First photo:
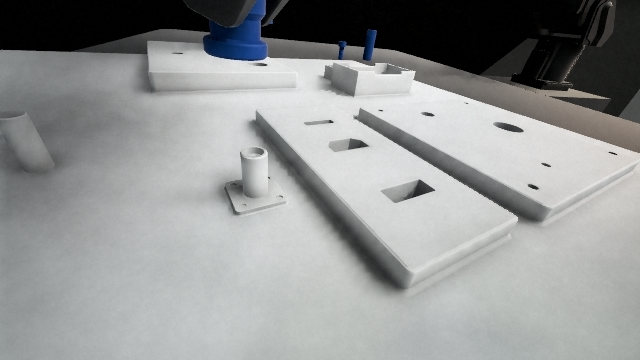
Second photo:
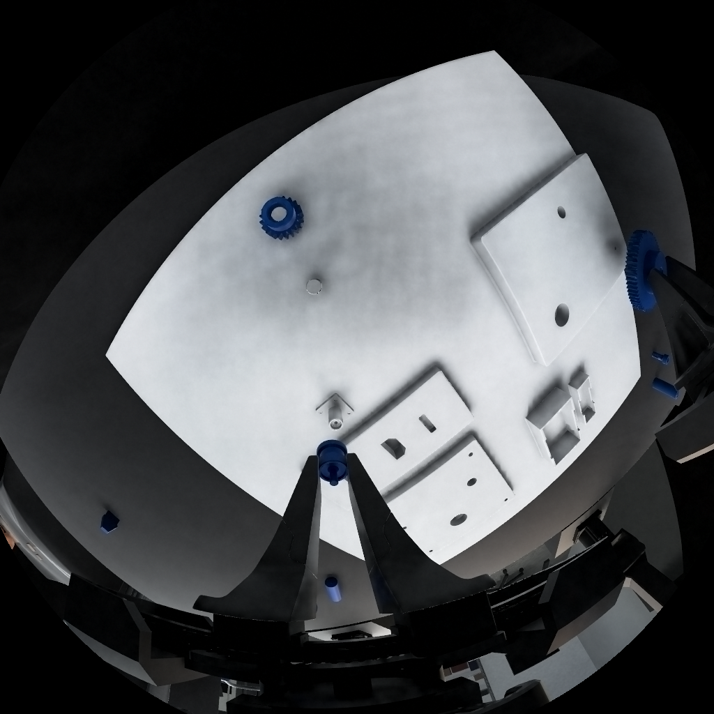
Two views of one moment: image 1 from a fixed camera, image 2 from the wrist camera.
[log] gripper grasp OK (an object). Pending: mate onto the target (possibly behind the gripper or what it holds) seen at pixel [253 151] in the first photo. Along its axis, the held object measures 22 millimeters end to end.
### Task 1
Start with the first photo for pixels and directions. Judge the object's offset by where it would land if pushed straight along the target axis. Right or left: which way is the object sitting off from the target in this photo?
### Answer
left
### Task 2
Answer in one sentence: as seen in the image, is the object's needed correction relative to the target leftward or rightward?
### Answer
Its needed correction is rightward.
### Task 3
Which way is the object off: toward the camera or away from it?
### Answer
Toward the camera, 2.1 mm.
